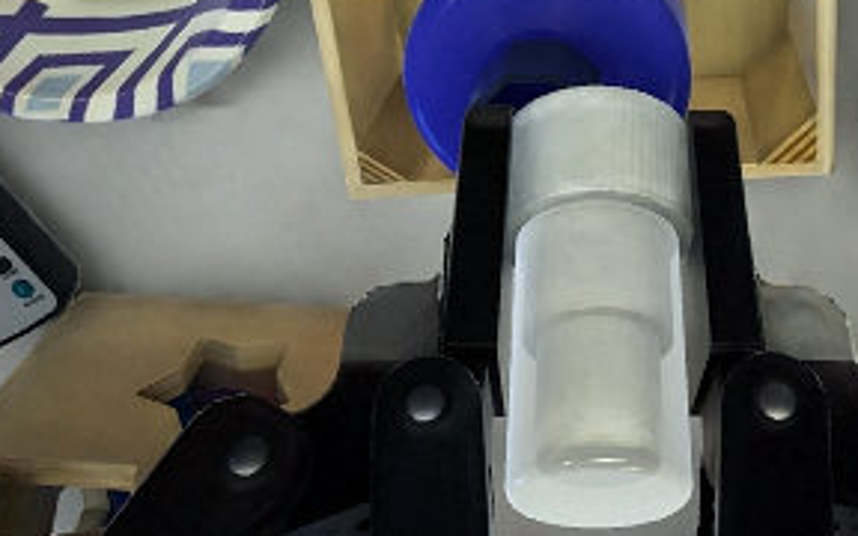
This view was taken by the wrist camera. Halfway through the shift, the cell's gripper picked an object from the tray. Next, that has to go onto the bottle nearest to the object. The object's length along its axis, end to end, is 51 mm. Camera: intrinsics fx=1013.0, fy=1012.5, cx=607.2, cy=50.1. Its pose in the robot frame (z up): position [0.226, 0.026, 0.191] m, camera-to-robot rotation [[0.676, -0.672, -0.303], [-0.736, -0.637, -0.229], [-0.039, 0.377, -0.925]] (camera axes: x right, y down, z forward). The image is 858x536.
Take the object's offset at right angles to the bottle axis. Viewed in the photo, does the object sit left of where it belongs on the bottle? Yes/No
No
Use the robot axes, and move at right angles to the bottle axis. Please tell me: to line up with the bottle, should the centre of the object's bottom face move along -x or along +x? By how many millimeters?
-x, 8.4 mm
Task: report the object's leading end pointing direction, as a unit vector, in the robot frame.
[0.29, 0.33, -0.90]
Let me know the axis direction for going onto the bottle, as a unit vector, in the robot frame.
[0.00, 0.00, -1.00]
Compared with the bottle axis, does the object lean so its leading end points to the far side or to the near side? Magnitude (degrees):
near side, 25 deg
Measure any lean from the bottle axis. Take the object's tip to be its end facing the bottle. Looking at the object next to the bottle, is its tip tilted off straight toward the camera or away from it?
Its tip is tilted off toward the camera.
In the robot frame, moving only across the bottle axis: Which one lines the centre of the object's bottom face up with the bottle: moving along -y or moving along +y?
+y
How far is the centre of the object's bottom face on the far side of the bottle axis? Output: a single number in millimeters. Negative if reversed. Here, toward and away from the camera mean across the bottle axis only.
-3.8
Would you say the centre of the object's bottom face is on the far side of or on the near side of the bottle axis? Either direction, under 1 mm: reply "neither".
near side
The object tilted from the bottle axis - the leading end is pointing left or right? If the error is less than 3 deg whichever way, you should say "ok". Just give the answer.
left
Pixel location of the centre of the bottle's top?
(534, 135)
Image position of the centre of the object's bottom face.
(596, 144)
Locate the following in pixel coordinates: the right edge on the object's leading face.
(688, 151)
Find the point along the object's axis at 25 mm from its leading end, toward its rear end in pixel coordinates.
(597, 296)
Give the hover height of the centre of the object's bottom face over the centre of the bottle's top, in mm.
6.8 mm
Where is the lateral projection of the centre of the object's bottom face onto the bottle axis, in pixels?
(529, 155)
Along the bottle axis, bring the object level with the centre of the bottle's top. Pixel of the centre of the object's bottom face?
(598, 124)
